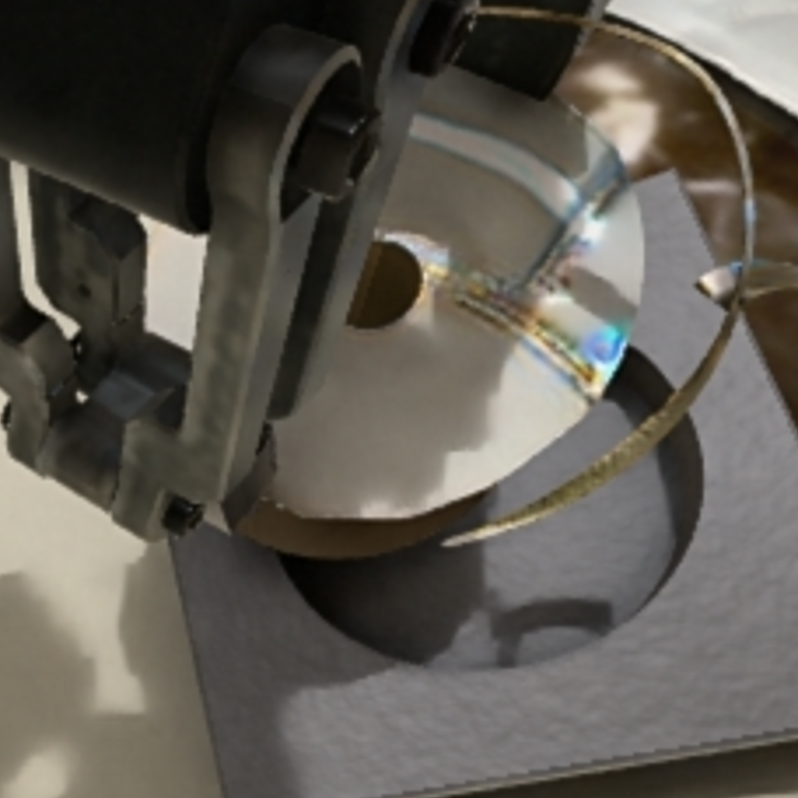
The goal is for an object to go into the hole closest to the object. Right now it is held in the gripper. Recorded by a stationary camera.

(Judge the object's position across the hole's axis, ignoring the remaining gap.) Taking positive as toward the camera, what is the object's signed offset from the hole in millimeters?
-17.8 mm
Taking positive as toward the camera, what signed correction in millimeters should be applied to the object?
+17.8 mm
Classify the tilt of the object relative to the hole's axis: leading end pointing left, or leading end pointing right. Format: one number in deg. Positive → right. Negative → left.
-8
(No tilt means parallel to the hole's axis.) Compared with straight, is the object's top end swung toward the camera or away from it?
The top end is swung toward the camera.
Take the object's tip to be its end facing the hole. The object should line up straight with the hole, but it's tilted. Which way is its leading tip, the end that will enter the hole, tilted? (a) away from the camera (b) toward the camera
a
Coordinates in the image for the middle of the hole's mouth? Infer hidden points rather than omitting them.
(466, 482)
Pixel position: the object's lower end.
(340, 383)
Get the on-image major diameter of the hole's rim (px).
438 px
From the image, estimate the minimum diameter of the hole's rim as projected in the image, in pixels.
358 px
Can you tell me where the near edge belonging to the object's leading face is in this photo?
(309, 557)
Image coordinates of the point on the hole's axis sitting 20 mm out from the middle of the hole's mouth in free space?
(481, 439)
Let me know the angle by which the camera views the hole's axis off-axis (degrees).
24°
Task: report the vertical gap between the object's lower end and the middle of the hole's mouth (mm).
8.3 mm
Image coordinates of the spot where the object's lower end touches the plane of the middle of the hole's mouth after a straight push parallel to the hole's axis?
(340, 402)
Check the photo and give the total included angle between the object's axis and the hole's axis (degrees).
11°
